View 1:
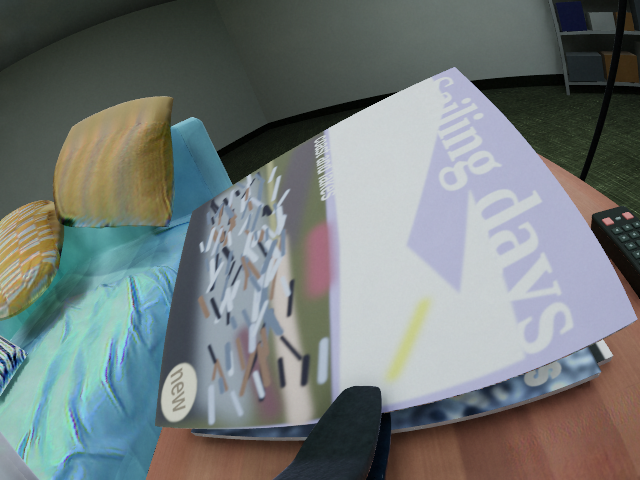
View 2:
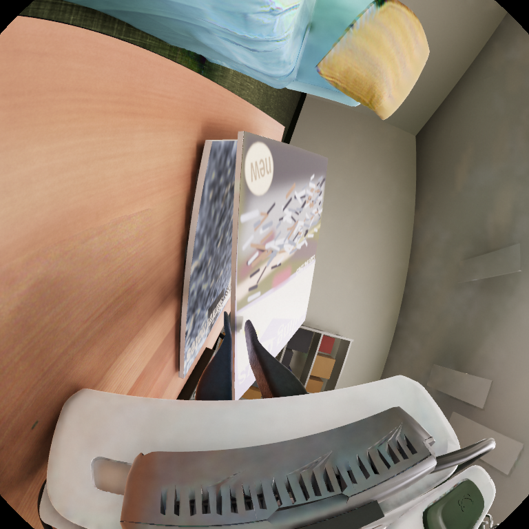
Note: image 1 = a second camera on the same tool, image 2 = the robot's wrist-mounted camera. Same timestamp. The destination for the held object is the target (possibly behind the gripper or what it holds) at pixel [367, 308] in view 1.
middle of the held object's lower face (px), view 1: (315, 242)
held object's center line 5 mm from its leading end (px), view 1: (310, 238)
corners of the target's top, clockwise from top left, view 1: (241, 269), (488, 198), (611, 365), (176, 444)
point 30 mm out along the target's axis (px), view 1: (355, 278)
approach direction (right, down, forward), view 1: [0.35, 0.81, 0.48]
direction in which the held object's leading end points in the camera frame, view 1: [0.52, 0.51, 0.69]
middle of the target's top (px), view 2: (224, 250)
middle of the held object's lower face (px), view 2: (285, 267)
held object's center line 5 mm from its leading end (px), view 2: (289, 268)
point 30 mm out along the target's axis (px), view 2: (247, 257)
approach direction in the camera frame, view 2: [-0.96, -0.29, 0.06]
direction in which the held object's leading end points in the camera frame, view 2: [-0.86, -0.25, 0.44]
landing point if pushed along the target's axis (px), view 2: (221, 248)
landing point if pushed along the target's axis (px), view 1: (353, 328)
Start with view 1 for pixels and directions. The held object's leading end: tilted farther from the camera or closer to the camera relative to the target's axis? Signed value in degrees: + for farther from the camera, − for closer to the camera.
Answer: 18
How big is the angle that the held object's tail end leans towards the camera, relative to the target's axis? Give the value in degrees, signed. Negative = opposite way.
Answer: 18
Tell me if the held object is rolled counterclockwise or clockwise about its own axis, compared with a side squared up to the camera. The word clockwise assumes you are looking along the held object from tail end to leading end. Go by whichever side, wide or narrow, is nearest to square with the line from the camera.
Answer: clockwise
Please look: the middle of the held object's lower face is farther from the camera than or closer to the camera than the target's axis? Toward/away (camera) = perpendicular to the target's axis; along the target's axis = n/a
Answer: closer
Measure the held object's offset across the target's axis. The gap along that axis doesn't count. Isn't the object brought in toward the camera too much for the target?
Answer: Yes
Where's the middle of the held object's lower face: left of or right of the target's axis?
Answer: left
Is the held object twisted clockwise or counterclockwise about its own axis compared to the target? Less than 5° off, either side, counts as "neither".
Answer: neither
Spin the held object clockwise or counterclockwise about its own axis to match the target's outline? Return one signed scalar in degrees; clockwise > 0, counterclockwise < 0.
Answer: -2
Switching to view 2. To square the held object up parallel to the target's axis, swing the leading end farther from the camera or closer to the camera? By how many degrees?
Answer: closer, 23°
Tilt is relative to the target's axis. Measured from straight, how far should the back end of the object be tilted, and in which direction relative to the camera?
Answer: 23°, away from the camera
